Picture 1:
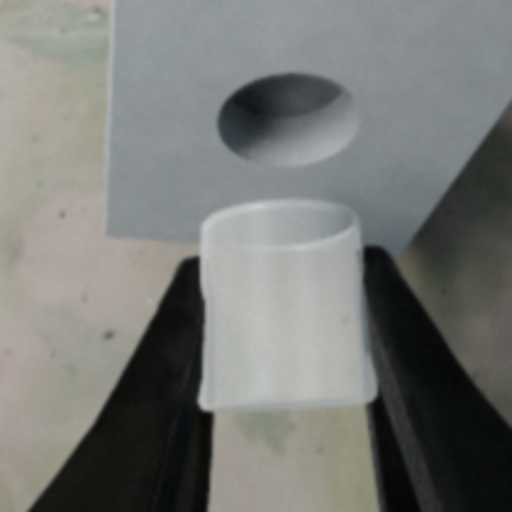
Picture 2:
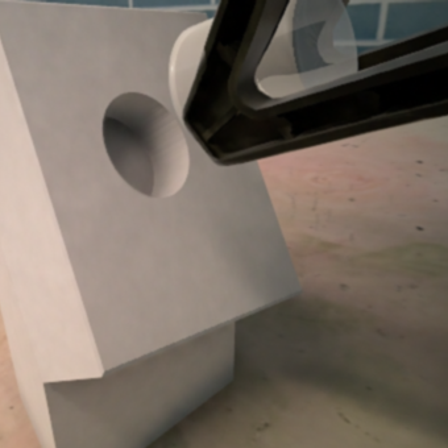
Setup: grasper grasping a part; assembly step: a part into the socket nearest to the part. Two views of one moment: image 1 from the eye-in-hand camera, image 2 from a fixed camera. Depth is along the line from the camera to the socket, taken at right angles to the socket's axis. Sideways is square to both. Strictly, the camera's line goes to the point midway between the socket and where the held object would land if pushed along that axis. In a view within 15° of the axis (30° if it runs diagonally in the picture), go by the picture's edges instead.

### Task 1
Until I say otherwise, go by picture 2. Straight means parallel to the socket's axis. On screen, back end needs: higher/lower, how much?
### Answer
Higher, 14°
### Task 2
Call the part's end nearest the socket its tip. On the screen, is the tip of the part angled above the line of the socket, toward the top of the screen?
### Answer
Yes
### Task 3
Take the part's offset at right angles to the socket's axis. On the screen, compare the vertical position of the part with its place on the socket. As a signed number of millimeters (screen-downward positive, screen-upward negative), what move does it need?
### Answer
+3.8 mm
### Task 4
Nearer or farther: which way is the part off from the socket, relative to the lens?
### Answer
Nearer
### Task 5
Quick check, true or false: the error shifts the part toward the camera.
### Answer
True
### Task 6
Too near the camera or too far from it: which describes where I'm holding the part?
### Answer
Too near the camera.
